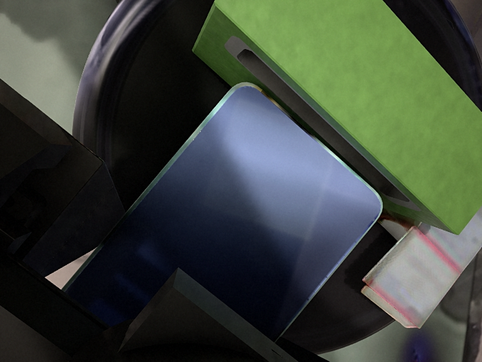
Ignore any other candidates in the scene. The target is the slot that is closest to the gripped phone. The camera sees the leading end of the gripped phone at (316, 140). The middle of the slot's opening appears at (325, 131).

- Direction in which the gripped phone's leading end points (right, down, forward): [0.64, -0.77, 0.02]
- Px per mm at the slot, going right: 2.6
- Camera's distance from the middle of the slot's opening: 15.0 cm
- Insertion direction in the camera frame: [0.63, -0.78, 0.02]
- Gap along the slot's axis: 1.9 mm
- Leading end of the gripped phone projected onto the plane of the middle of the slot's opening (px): (318, 137)
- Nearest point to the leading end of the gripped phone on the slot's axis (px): (322, 135)
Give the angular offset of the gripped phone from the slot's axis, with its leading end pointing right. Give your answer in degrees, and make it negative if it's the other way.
1
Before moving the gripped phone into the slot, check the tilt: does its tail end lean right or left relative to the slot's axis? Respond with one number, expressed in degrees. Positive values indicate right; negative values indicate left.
-1
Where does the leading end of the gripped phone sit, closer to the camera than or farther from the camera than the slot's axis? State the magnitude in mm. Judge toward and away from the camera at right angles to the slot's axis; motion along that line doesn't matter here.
13.9 mm farther
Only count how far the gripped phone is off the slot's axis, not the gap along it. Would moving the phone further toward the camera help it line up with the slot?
Yes
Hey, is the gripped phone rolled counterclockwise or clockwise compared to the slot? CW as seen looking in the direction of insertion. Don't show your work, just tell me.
Counterclockwise
